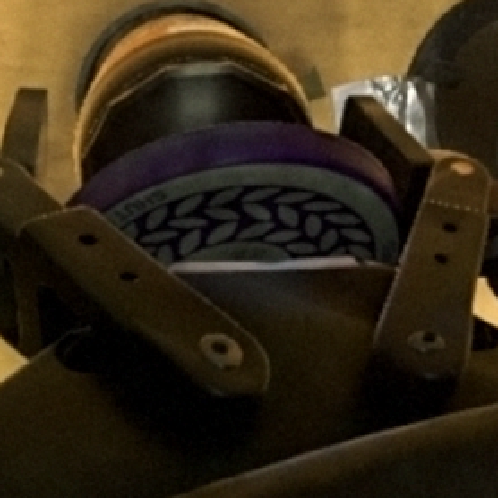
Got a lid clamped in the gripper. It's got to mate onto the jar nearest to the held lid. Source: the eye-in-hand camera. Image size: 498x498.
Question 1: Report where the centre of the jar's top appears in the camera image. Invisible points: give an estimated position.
(205, 187)
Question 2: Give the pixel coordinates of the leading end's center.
(225, 254)
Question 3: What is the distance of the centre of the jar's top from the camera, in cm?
16.9 cm
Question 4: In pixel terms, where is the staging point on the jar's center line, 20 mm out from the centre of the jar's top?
(212, 214)
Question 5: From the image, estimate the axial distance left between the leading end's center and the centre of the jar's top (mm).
37.5 mm
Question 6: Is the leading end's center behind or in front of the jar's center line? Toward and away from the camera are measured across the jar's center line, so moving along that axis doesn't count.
Behind
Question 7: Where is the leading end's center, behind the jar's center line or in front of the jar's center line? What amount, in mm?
Behind, 2.4 mm
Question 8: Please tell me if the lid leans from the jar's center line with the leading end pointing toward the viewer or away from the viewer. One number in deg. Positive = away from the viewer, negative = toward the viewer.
-29
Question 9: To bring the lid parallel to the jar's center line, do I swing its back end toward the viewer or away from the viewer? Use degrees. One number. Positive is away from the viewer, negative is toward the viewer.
-29
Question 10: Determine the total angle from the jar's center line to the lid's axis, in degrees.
29°
